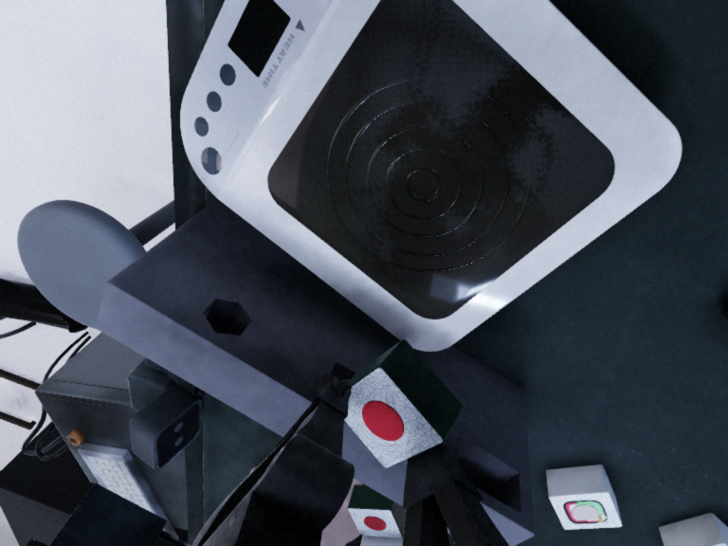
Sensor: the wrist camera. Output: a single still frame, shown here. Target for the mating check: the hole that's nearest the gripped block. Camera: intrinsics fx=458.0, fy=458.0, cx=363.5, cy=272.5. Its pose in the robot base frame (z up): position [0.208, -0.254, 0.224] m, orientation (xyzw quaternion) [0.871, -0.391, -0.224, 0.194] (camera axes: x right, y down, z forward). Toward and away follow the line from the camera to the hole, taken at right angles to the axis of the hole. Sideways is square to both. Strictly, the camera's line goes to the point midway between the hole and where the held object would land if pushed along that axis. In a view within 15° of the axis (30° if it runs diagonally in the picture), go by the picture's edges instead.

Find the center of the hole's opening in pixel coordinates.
(362, 397)
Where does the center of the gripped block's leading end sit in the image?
(369, 420)
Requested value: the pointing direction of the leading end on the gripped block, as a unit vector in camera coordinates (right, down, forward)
[-0.56, 0.54, 0.62]
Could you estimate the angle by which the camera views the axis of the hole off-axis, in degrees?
44°
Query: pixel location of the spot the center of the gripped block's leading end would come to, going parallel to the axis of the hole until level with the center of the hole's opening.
(357, 432)
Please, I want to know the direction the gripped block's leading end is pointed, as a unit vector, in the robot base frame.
[-0.99, -0.01, -0.10]
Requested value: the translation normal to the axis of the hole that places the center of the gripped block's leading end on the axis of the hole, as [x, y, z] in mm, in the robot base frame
[-0.4, 2.8, -18.9]
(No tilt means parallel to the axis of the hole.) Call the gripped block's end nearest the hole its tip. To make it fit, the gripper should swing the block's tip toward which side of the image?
Right
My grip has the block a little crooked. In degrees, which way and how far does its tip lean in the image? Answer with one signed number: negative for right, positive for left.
9°
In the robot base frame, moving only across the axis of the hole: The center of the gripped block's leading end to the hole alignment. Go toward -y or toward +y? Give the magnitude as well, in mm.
+y, 2.8 mm
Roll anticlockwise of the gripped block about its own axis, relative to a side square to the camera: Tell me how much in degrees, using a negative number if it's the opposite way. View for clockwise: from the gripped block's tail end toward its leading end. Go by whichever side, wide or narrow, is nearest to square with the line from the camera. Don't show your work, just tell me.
16
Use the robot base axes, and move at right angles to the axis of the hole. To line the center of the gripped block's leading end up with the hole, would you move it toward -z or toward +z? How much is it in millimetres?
-z, 18.9 mm
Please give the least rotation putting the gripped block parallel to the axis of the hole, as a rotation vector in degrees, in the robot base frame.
[-1, 6, 8]
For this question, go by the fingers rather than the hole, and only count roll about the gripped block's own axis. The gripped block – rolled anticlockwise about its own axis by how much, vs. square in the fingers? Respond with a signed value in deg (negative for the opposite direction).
-20
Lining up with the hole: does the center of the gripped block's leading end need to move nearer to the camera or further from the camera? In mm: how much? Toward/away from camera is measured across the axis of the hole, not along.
further, 16.8 mm
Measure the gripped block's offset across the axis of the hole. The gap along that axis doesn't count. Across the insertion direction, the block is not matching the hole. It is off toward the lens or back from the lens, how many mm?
Toward the lens, 16.8 mm.
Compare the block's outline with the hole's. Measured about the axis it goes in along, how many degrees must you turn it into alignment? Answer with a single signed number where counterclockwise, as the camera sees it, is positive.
+17 degrees
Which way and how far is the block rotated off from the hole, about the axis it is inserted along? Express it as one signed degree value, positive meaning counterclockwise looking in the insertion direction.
-17°
